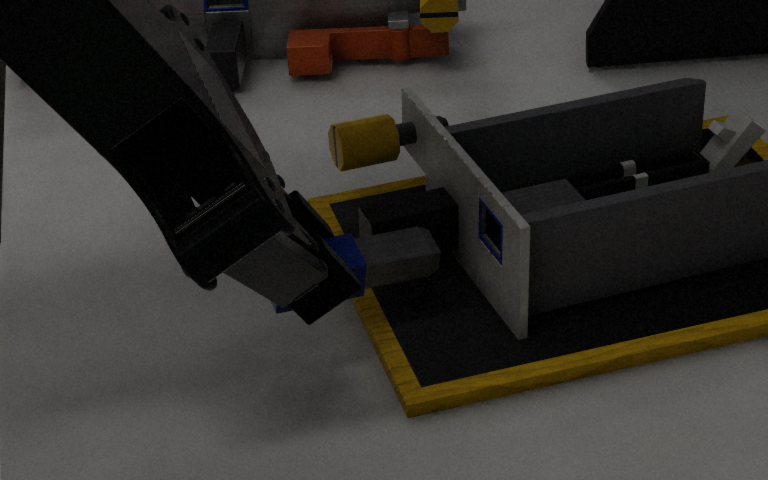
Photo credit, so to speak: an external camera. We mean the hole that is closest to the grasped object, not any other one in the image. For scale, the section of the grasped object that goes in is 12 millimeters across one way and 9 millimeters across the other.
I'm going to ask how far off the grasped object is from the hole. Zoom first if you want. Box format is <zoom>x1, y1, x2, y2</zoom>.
<zoom>260, 130, 510, 380</zoom>
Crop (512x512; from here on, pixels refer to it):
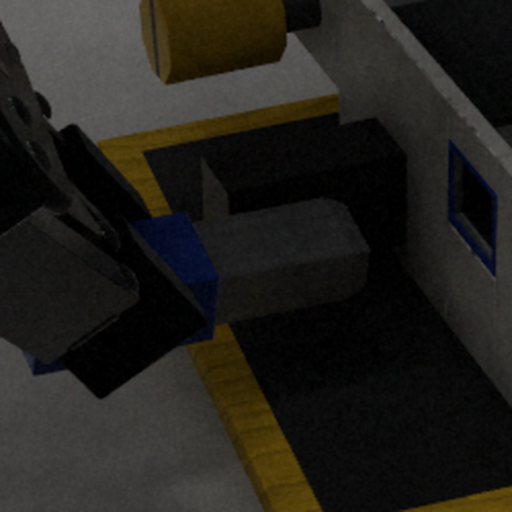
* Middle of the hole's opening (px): (471, 207)
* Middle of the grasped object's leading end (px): (355, 243)
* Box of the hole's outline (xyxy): [451, 152, 491, 262]
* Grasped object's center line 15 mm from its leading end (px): (254, 264)
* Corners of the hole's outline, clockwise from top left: (452, 152), (491, 199), (490, 262), (451, 215)
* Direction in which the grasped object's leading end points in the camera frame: [0.93, -0.18, 0.31]
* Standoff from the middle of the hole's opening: 17.5 mm
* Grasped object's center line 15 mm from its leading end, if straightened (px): (254, 266)
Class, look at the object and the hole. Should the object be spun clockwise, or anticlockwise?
anticlockwise
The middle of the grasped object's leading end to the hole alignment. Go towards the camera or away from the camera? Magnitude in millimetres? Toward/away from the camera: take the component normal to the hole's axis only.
1.1 mm towards
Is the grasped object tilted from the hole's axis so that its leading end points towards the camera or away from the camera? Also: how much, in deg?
1.4° away
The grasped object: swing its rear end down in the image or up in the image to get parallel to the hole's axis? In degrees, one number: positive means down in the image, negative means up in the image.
1.3
